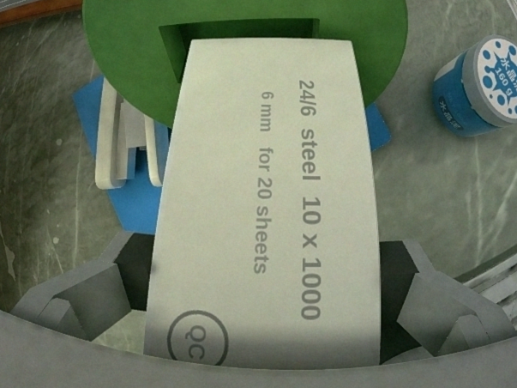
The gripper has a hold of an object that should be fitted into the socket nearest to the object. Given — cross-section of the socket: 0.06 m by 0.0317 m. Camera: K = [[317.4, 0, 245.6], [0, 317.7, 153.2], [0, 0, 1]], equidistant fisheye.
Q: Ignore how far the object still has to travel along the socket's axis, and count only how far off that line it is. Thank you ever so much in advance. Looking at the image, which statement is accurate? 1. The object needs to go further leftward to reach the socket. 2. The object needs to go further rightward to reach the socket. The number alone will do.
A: 1
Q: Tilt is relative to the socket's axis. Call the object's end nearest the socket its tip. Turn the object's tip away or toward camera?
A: away
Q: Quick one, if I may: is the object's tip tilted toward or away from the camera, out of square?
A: Toward
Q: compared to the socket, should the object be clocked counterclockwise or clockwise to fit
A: counterclockwise
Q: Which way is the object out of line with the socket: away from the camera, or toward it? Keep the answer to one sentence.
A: It is out of line away from the camera.
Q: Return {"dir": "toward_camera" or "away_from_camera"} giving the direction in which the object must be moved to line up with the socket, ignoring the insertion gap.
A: {"dir": "toward_camera"}
